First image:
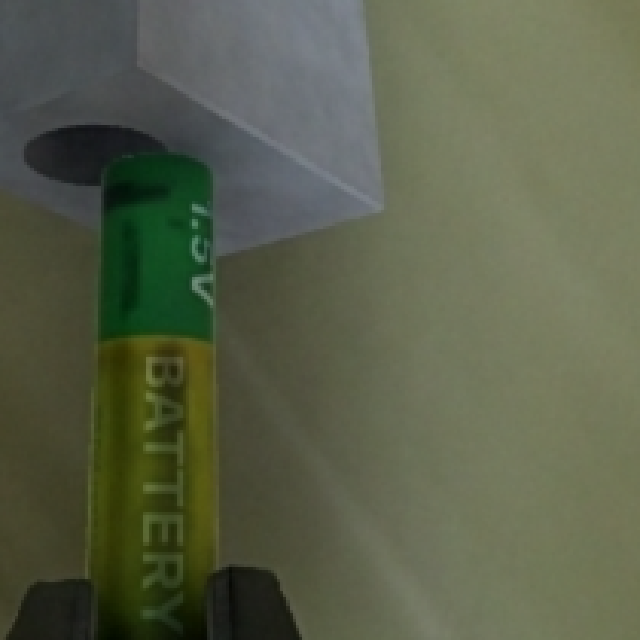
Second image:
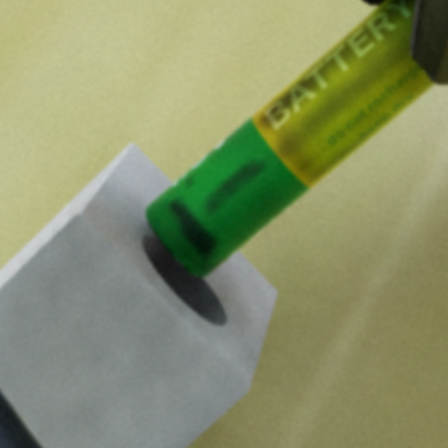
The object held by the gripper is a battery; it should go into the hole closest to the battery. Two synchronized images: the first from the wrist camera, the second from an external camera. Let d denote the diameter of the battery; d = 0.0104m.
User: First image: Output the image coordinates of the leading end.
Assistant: (157,170)
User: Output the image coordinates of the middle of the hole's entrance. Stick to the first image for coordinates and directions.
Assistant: (96,156)
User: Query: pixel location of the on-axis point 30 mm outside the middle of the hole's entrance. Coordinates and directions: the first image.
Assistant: (84,513)
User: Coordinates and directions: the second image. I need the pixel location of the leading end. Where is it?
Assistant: (172,245)
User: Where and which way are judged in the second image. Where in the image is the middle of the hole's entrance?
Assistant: (184,280)
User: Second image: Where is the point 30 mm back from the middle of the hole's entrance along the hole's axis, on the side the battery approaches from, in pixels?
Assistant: (385,92)
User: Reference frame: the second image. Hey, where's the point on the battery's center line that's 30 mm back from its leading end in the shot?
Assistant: (379,68)
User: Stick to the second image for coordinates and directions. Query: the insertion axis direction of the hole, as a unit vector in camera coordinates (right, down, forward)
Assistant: [-0.71, 0.64, 0.30]
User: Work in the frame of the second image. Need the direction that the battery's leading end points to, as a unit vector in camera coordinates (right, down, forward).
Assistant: [-0.75, 0.62, 0.24]
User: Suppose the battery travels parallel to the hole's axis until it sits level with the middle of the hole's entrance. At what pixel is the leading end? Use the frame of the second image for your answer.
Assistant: (169,248)
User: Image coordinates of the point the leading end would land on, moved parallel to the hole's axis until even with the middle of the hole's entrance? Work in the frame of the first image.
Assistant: (157,164)
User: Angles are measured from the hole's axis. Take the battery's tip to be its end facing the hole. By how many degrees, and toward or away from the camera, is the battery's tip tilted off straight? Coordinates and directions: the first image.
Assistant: 4 degrees, toward the camera.
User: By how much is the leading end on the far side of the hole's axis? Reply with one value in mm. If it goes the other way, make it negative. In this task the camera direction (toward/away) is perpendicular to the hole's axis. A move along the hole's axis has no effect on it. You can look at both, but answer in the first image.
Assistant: 1.5
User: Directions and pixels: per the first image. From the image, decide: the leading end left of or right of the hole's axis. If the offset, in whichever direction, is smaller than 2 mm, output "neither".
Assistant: right
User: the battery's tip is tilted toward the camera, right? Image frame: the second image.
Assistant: yes
